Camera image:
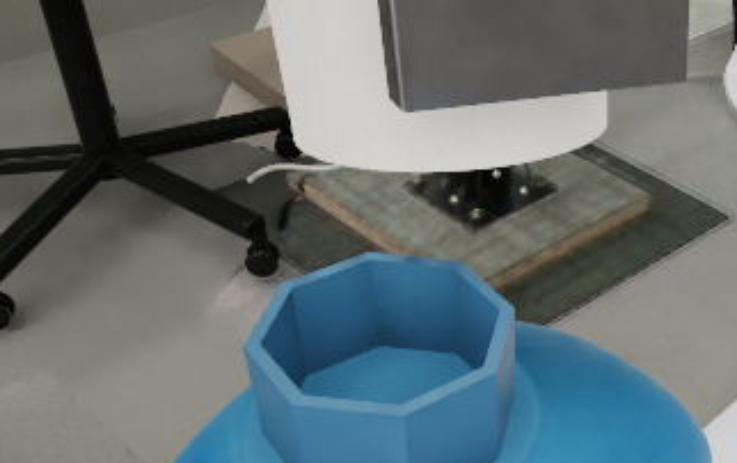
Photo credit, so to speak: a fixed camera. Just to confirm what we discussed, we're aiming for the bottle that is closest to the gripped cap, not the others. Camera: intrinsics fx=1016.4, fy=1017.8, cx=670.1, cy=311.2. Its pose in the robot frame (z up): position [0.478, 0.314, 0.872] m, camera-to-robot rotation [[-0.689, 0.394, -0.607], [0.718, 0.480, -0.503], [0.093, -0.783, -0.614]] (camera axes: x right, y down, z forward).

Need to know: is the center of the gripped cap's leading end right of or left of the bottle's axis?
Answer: right
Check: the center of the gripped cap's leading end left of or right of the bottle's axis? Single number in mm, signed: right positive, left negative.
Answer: +8
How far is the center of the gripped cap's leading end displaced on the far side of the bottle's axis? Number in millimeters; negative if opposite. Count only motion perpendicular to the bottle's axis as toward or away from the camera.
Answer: +13
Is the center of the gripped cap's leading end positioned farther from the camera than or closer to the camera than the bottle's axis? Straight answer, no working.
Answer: farther
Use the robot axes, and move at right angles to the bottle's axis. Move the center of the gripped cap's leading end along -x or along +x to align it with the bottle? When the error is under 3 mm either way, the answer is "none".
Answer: +x
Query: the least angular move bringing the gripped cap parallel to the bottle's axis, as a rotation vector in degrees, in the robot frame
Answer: [-12, 5, 0]
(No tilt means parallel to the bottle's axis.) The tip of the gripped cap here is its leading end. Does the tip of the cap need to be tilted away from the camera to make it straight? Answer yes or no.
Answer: yes
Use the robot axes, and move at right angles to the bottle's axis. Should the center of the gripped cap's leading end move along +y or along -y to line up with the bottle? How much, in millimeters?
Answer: 6 mm +y
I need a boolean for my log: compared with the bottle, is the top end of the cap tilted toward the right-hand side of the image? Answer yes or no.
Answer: no
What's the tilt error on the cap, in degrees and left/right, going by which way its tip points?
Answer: 2° right
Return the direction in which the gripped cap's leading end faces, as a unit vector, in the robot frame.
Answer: [0.09, 0.21, -0.97]
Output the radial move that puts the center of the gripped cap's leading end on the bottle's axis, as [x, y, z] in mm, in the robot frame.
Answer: [13.8, 6.0, 0.0]
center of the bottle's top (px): (384, 326)
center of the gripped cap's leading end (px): (454, 124)
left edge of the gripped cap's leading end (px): (294, 134)
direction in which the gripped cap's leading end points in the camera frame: [0.00, 0.90, 0.43]
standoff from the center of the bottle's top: 16 mm
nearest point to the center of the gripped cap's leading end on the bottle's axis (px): (371, 192)
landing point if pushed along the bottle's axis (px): (459, 250)
